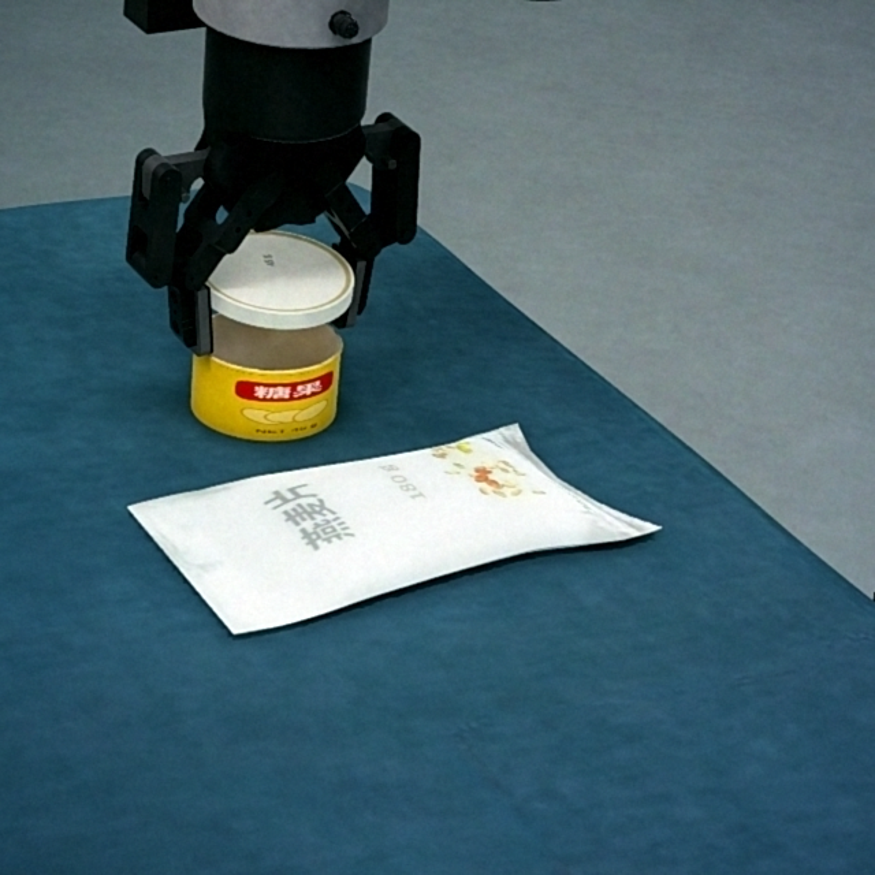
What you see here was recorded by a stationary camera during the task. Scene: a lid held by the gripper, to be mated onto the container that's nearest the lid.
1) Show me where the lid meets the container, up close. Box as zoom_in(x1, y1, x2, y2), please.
zoom_in(100, 130, 410, 440)
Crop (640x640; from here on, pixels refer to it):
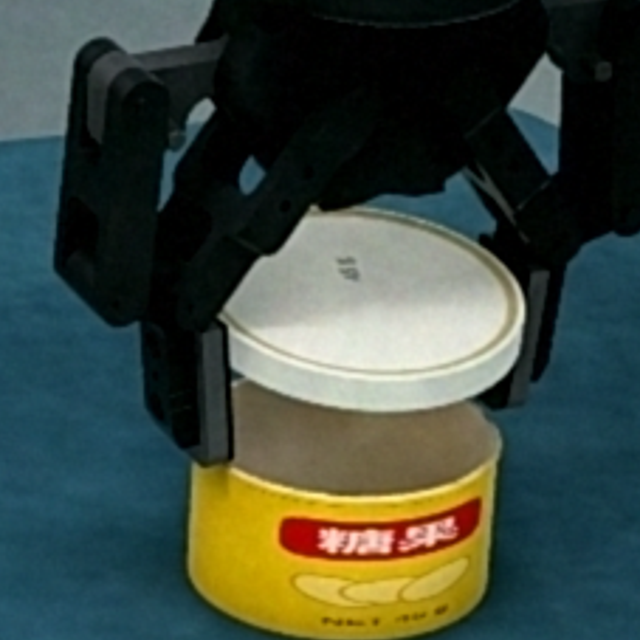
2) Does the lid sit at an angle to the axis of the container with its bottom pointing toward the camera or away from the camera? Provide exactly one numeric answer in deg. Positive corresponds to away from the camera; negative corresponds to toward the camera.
7
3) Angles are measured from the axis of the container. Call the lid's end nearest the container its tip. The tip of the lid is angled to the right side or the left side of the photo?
It is angled to the left side.
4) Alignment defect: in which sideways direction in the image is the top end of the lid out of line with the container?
Right
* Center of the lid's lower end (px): (357, 322)
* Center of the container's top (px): (346, 430)
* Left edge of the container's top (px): (190, 420)
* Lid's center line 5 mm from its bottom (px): (359, 304)
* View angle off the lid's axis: 59°
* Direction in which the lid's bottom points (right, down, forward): [-0.14, 0.82, 0.56]
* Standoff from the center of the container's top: 27.9 mm
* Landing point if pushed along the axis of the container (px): (350, 432)
